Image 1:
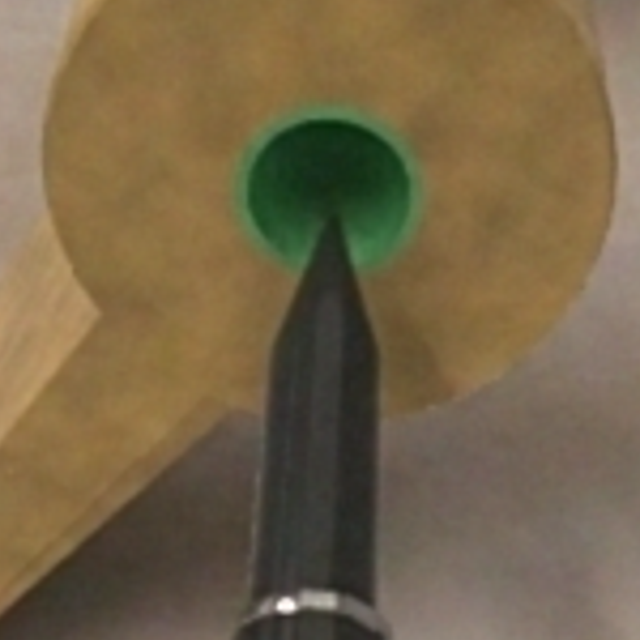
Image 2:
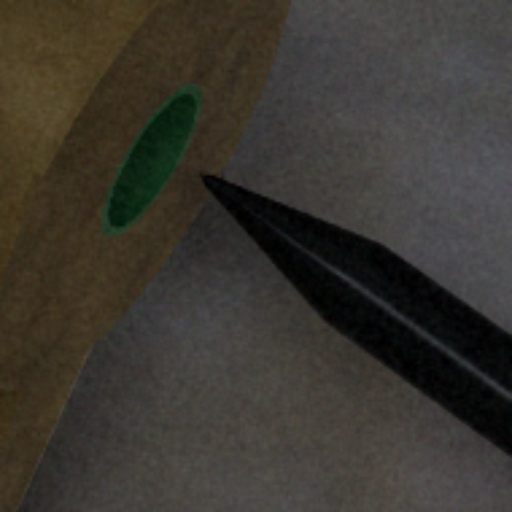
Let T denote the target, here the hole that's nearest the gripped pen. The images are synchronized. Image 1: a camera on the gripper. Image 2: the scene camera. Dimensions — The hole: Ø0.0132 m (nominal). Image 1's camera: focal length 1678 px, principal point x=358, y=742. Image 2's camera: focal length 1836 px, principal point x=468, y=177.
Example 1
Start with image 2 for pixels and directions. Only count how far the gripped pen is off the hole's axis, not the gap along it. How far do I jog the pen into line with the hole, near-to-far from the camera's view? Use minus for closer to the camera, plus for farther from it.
+1.2 mm
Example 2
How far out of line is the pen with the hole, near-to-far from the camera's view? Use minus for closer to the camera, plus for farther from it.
-1.2 mm
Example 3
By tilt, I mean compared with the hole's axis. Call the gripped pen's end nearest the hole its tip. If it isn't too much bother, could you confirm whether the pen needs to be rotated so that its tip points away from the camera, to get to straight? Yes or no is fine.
Yes
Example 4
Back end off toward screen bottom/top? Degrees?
Toward screen bottom, 5°
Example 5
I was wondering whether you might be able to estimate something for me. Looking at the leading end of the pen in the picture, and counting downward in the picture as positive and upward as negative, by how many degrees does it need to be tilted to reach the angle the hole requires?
+5°
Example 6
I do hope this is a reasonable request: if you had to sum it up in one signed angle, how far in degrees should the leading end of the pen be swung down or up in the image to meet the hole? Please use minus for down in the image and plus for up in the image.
-5°
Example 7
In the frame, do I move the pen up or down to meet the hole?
down
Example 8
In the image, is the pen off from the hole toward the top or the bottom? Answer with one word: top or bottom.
top
